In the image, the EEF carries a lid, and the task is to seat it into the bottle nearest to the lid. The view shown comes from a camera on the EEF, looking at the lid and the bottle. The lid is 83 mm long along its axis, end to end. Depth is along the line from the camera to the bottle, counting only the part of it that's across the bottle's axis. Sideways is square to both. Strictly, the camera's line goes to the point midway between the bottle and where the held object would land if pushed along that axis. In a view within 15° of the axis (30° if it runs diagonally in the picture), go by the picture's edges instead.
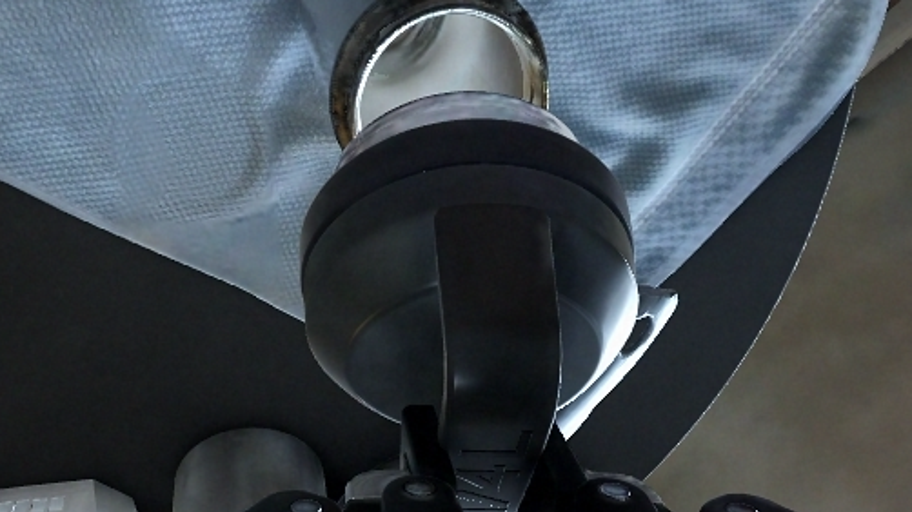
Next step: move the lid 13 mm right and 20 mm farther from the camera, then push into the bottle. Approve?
Not yet. Swing the lid's back end 16 degrees right and 9 degrees closer to the camera, pivoting on its leading end. Then make that move, and guide it straight in.
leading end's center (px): (457, 206)
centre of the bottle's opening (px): (451, 115)
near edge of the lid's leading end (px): (387, 111)
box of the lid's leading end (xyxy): [327, 90, 590, 295]
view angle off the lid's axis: 42 degrees
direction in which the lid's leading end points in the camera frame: [0.00, -0.82, 0.58]
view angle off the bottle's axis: 23 degrees
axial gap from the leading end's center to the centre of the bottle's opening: 96 mm
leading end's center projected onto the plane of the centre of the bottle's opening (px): (393, 90)
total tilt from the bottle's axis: 18 degrees
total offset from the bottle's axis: 24 mm
